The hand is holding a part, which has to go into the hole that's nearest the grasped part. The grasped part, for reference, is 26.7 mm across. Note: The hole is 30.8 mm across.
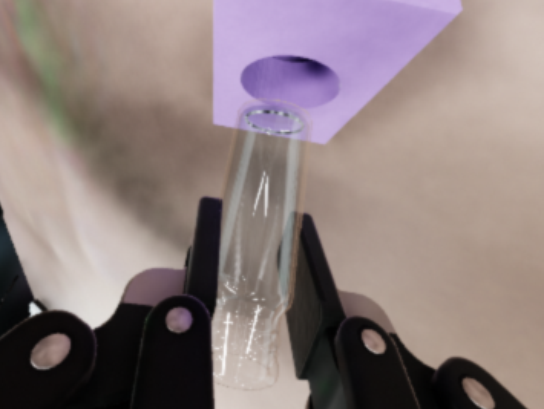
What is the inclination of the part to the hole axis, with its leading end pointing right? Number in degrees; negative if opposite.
2
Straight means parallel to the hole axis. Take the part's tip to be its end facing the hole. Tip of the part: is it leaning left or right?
Right.
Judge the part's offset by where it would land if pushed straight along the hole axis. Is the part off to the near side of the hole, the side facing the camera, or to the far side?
far
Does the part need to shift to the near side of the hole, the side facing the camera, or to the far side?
near
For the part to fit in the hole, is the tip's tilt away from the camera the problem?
No
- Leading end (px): (275, 112)
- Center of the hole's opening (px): (289, 85)
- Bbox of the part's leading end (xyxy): [240, 96, 311, 125]
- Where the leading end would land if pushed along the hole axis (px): (276, 109)
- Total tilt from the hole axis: 5°
